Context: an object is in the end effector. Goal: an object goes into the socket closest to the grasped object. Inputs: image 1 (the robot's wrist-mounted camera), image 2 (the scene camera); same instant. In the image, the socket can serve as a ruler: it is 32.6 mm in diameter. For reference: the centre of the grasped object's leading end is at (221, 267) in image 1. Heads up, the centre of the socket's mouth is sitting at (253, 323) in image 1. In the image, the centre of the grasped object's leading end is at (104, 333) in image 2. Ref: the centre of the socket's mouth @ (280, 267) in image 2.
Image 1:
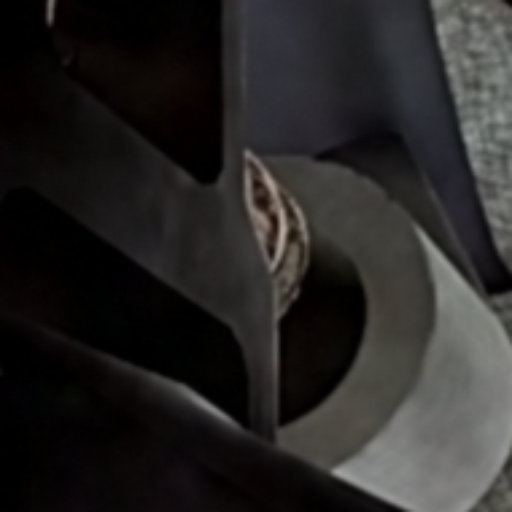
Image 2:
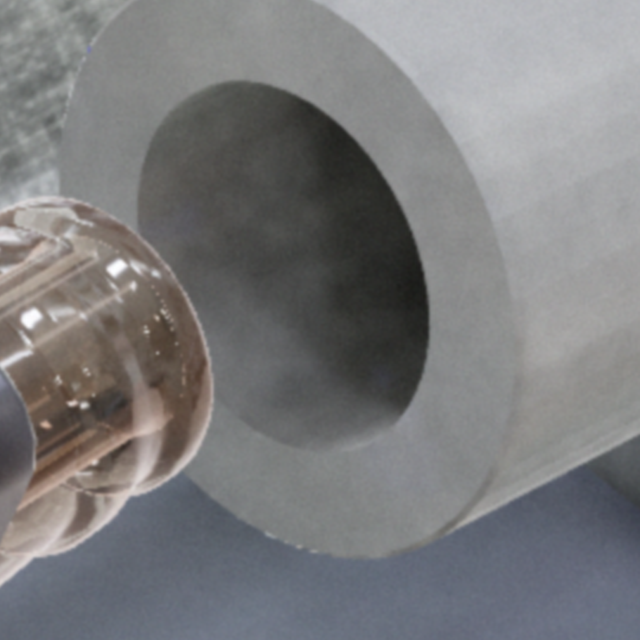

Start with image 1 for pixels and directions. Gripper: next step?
Tilt the object's rear end 4 deg right and 3 deg toward the bottom of the picture, pivoting on its leading end. Shift the object 2.3 mm left and 2.3 mm toward the bottom of the picture. Then push it straight in.
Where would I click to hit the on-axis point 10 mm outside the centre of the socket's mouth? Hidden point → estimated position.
(227, 303)
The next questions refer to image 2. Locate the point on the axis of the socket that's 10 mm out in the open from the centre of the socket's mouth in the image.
(198, 306)
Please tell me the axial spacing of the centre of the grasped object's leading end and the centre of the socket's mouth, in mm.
17.8
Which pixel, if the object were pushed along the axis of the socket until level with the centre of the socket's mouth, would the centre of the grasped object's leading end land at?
(251, 264)
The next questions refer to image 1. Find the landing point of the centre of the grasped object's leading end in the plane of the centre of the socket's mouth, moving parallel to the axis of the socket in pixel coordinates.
(267, 304)
